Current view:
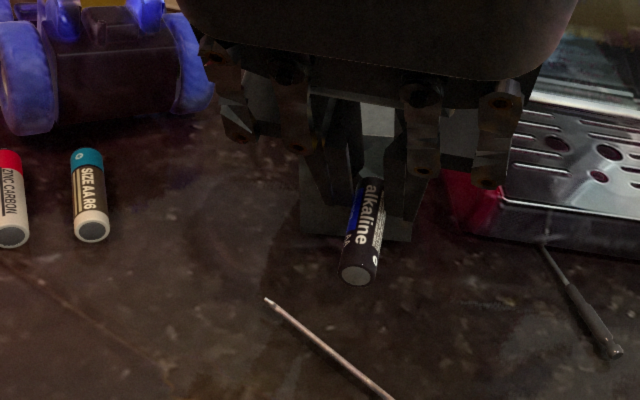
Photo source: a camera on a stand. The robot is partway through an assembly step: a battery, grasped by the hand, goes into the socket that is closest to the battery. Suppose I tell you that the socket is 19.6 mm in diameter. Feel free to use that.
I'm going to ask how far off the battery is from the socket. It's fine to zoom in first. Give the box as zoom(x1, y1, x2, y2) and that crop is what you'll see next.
zoom(270, 100, 450, 280)
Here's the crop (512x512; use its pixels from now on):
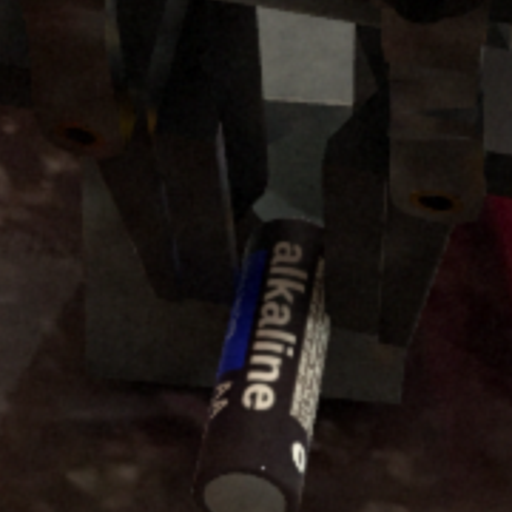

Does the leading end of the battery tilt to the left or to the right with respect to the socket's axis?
Right

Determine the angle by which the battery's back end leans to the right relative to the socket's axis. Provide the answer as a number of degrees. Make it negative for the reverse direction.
-3

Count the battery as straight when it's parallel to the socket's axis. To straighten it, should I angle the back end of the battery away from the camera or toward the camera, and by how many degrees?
Toward the camera, 5 degrees

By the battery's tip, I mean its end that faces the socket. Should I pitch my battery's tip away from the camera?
Yes.

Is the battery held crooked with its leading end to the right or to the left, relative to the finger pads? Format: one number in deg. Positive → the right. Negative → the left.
-4

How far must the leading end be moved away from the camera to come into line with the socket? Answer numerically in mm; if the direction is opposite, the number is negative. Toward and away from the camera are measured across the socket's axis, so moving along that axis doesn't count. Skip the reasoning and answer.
-3.4

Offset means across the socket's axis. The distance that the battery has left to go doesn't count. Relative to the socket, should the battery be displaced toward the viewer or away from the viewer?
Toward the viewer

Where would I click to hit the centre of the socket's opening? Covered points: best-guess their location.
(310, 187)

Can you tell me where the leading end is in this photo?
(295, 245)

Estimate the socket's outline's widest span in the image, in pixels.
130 px

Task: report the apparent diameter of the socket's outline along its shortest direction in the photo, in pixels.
105 px

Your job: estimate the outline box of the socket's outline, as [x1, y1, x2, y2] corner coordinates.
[245, 133, 376, 239]

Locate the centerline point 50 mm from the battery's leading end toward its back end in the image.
(244, 501)

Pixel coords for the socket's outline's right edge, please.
(375, 194)

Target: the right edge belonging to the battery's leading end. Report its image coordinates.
(340, 251)

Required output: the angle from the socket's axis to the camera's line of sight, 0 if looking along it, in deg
36°

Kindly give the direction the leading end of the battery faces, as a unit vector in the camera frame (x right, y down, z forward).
[0.19, -0.68, 0.71]

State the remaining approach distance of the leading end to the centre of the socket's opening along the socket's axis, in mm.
10.2 mm

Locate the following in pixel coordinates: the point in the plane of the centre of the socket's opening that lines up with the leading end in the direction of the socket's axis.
(299, 204)
